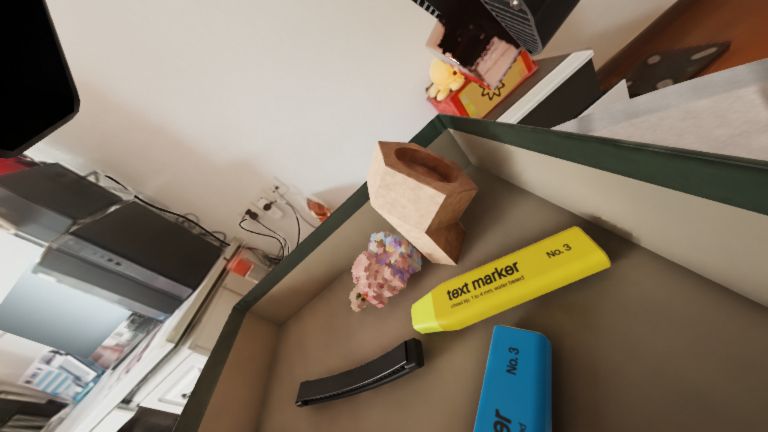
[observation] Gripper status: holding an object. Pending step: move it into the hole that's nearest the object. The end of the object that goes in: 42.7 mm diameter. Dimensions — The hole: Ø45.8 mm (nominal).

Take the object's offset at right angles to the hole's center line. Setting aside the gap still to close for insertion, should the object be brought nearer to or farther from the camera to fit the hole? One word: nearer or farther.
farther

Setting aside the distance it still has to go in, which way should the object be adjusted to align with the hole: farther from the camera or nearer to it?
Farther

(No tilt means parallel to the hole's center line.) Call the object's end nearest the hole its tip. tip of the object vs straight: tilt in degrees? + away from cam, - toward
-3°

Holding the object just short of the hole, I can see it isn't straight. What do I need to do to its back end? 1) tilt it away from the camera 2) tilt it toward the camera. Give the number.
2

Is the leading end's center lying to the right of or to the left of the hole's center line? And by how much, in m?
left, 0.006 m

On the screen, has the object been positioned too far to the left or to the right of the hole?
It has been positioned too far to the left.

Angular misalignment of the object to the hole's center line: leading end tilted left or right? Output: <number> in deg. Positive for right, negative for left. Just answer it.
-8

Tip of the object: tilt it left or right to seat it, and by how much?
Right by 8°

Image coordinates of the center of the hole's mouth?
(426, 163)

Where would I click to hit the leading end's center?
(459, 69)

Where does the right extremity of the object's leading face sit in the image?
(493, 91)

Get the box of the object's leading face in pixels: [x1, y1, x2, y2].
[423, 46, 494, 91]

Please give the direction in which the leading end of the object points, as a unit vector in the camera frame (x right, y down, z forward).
[-0.46, 0.72, 0.52]

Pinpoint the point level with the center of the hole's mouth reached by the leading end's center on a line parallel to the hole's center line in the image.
(417, 162)

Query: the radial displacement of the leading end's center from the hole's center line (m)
0.007 m
